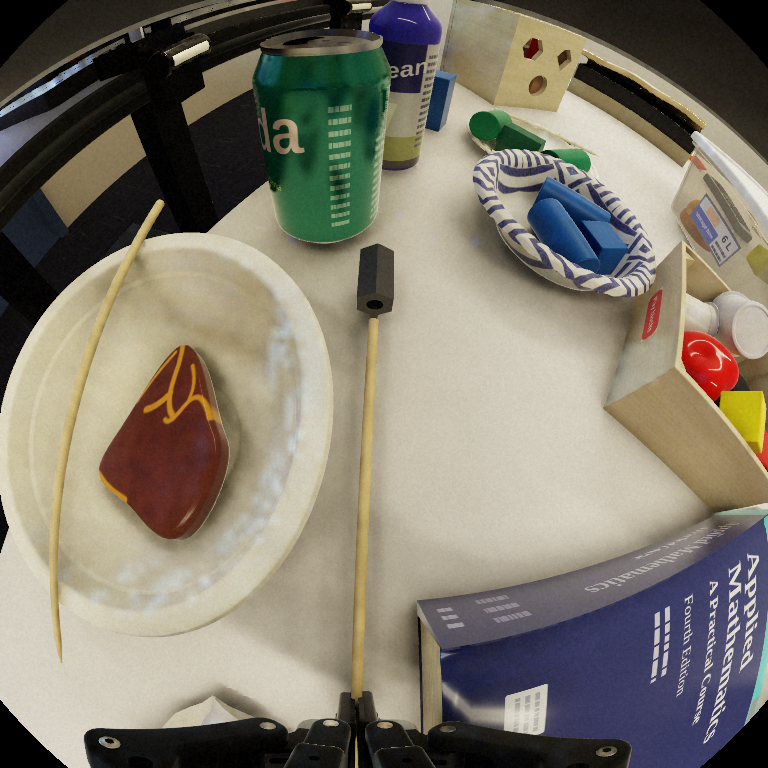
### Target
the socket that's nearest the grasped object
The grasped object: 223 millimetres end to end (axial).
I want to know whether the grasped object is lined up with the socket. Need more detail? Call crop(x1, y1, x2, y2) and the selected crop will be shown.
crop(310, 290, 410, 390)
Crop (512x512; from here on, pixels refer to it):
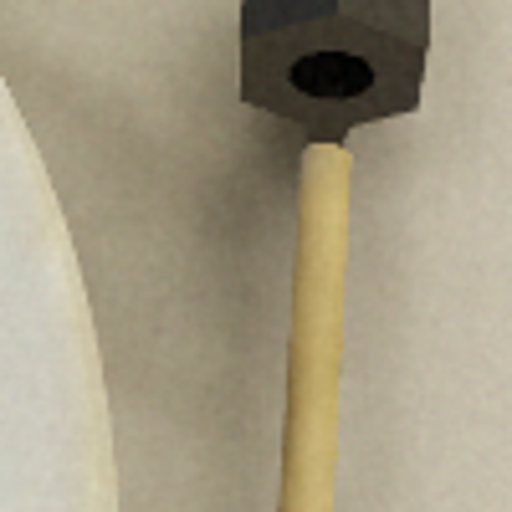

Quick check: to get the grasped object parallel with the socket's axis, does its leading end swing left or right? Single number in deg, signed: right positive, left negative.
-1.0

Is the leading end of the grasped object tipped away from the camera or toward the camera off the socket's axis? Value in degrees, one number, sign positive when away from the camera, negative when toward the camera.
-0.1

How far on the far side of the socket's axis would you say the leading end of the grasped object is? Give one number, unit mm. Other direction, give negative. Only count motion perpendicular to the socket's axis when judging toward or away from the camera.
3.5

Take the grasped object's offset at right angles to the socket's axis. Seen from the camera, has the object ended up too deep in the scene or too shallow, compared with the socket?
Too deep

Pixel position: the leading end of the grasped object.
(326, 153)

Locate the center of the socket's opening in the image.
(331, 75)

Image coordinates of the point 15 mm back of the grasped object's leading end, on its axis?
(317, 299)

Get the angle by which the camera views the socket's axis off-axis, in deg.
54.7°

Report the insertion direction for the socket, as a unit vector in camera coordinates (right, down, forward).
[0.02, -0.93, 0.38]

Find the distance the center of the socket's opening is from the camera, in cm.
16.0 cm

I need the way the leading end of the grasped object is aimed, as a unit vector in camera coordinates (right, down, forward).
[0.04, -0.93, 0.37]

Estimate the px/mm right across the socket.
11.1

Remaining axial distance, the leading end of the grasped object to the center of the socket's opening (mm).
6.2 mm

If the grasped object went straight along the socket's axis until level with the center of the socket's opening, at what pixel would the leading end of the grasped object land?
(328, 97)

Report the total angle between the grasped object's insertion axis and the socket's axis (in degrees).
1.0°
